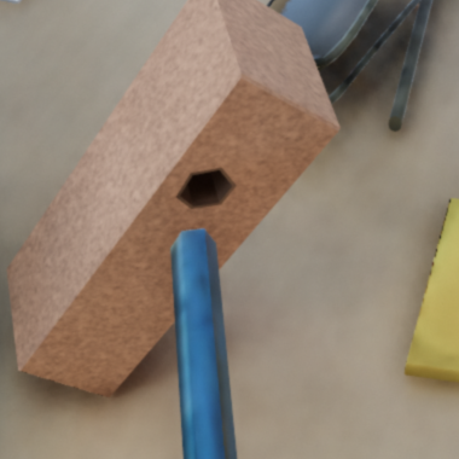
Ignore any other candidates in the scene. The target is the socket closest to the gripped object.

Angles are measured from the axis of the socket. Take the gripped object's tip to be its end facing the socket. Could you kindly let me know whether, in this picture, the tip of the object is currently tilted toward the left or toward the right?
The tip is tilted toward the right.

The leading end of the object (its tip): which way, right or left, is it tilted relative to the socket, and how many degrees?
Right, 6°

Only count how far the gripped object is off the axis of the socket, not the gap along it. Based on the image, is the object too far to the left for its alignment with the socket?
Yes

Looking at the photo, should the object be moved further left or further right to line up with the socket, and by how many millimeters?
Further right, 5 mm

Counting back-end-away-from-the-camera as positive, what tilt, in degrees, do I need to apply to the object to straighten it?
4 degrees

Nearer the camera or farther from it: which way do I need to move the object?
Farther from it.

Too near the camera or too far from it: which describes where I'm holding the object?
Too near the camera.

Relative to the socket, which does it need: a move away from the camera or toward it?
away
